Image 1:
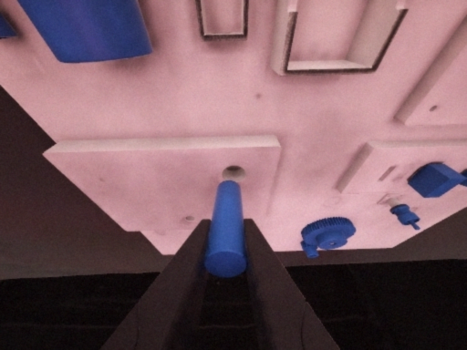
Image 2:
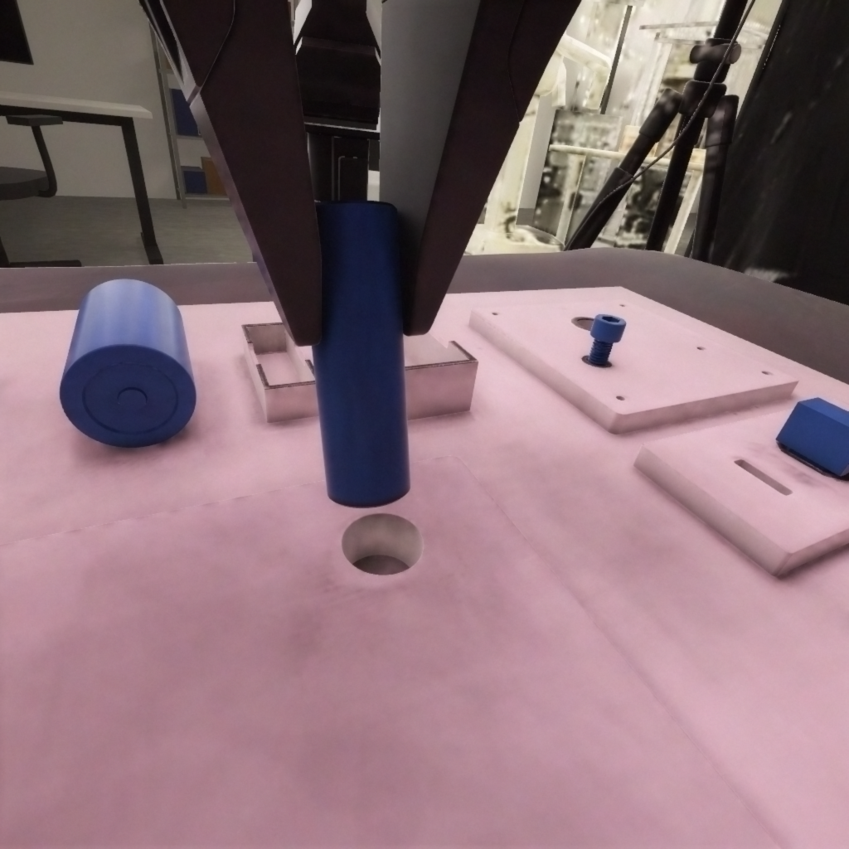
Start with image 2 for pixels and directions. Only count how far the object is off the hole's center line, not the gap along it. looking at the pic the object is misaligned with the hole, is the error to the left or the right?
to the left

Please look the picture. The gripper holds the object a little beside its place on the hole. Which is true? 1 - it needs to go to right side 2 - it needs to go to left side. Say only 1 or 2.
1

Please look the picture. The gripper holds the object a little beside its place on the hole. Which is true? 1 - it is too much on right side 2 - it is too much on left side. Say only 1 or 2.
2

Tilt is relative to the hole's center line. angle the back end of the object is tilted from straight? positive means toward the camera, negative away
-16°

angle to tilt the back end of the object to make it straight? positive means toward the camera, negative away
+16°

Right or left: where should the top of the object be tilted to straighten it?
right

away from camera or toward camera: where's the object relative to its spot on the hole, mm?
toward camera, 1.2 mm

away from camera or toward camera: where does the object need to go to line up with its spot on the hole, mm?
away from camera, 1.2 mm

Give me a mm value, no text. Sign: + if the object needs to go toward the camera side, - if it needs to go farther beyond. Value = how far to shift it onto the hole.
-1.2
